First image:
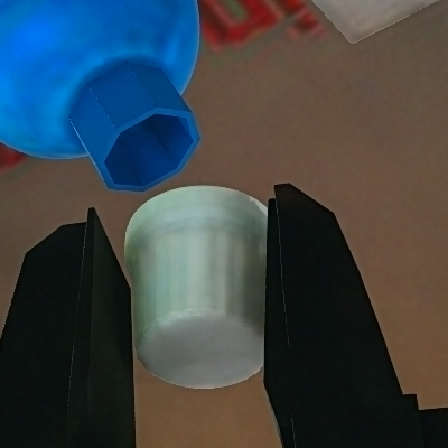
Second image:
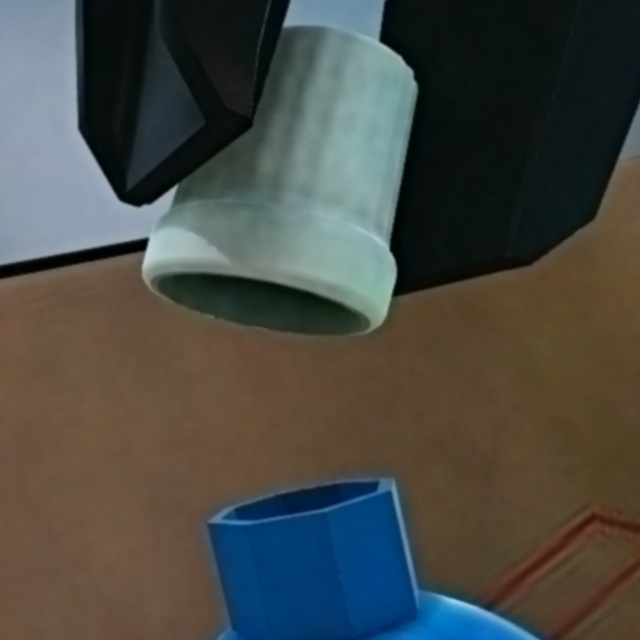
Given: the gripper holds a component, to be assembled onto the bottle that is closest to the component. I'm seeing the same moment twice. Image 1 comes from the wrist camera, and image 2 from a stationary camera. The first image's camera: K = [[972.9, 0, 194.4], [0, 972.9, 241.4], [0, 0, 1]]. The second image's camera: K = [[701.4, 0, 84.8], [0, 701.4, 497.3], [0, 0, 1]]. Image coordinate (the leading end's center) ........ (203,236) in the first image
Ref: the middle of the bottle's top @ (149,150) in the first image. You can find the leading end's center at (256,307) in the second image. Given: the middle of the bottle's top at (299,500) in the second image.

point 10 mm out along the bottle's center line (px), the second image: (279,411)
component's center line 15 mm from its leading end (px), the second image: (292,165)
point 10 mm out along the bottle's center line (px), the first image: (174,189)
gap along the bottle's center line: 22 mm
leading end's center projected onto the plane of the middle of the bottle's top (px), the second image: (300,500)

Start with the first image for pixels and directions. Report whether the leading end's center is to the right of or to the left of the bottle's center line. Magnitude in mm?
0 mm

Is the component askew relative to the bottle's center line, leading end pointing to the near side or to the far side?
far side
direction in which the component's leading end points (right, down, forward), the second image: [-0.23, 0.97, 0.10]
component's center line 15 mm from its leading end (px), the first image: (203,308)
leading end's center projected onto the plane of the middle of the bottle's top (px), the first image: (148,151)
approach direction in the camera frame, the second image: [0.24, 0.97, 0.08]
